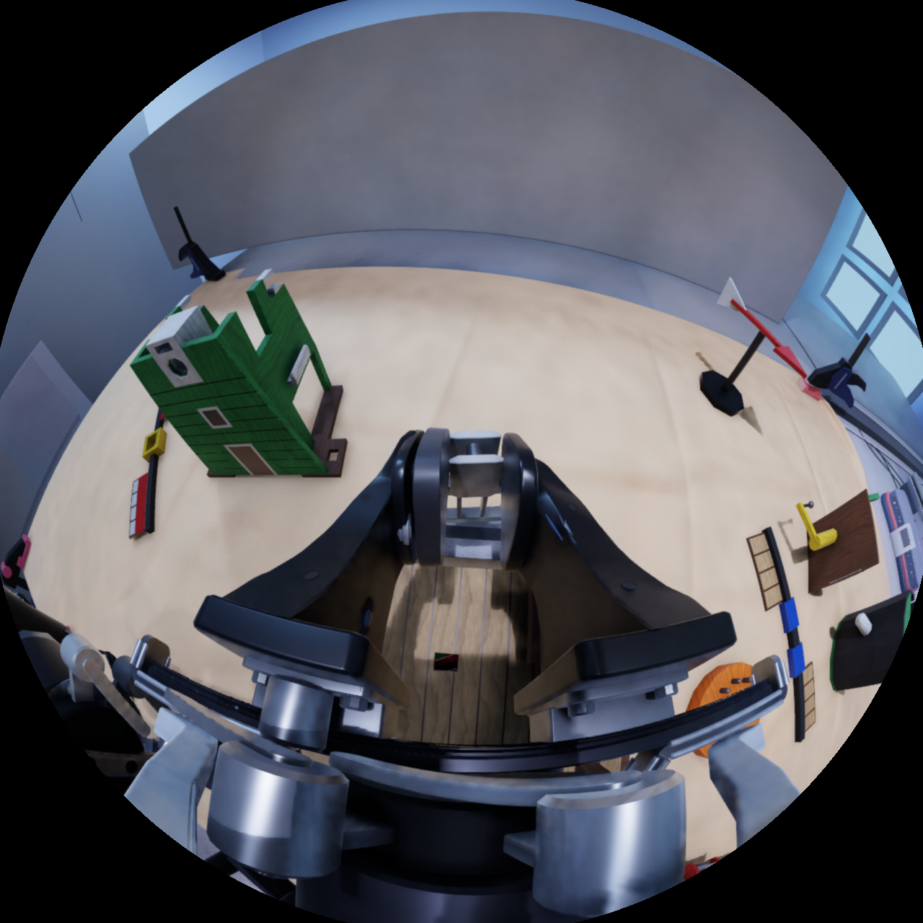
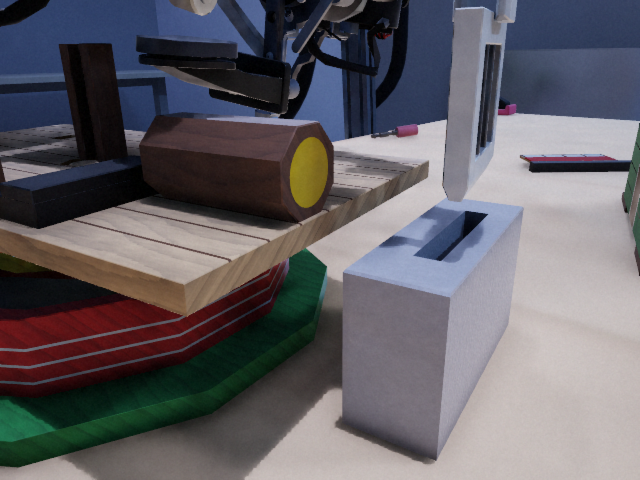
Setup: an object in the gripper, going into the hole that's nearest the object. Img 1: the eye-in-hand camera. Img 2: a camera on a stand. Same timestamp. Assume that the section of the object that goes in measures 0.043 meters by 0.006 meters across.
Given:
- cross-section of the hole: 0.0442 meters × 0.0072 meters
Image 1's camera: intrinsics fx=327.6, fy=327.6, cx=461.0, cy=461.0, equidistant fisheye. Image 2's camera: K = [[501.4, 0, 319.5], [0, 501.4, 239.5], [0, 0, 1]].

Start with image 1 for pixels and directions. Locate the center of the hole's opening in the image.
x=472, y=533

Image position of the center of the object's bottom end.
x=470, y=519

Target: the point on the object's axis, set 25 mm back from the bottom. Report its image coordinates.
x=471, y=498

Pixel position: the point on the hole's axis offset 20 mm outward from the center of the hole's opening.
x=474, y=519

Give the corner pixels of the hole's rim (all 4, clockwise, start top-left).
x=432, y=523, x=513, y=529, x=513, y=541, x=431, y=536

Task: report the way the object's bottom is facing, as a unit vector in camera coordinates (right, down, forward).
[-0.01, 0.52, 0.85]

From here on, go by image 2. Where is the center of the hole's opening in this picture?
x=454, y=232

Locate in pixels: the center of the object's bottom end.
x=469, y=182

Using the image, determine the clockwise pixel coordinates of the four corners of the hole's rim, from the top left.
x=412, y=255, x=465, y=210, x=488, y=213, x=440, y=261

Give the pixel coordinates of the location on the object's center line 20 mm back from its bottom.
x=476, y=107

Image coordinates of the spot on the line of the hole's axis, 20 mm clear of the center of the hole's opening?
x=461, y=161

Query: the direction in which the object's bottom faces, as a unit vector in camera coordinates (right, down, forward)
[0.02, 0.94, 0.35]

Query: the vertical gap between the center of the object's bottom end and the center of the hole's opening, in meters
0.014

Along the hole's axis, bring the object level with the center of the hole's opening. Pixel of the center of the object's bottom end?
x=465, y=231

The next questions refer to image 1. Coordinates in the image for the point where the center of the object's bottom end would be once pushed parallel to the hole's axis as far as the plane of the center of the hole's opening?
x=469, y=528

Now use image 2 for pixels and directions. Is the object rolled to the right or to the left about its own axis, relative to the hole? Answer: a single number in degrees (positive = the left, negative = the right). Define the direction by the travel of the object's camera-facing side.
-6

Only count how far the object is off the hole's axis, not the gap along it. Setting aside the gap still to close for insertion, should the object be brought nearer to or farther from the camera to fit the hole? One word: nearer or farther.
nearer

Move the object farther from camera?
No

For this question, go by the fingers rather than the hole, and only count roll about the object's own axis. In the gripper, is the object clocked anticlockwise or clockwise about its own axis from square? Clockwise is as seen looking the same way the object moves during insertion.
anticlockwise
